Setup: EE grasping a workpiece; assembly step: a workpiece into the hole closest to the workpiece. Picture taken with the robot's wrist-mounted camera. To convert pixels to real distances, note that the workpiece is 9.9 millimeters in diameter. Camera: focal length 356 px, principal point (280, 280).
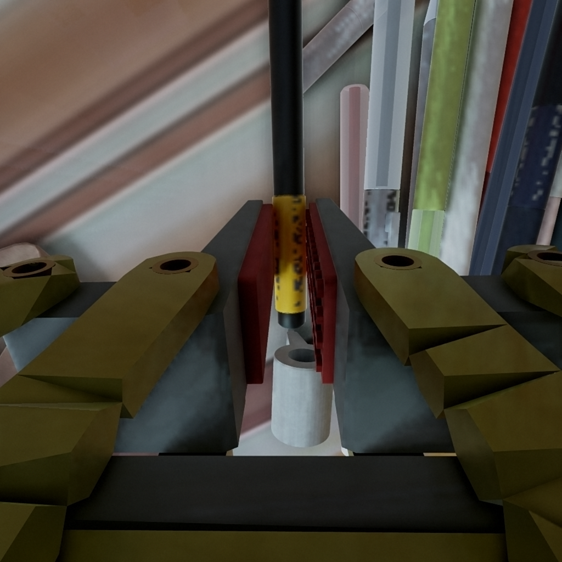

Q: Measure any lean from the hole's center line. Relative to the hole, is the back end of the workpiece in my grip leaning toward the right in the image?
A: No

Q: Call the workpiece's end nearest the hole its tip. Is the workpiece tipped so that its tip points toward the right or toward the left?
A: Its tip points toward the right.

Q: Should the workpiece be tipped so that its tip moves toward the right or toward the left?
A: Its tip should move toward the left.

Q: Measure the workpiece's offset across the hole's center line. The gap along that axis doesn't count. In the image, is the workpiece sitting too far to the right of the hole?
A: No

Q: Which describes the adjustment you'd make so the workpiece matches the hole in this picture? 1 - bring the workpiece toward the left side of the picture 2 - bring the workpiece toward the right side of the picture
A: 2

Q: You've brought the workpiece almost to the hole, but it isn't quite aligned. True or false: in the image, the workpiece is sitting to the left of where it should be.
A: True
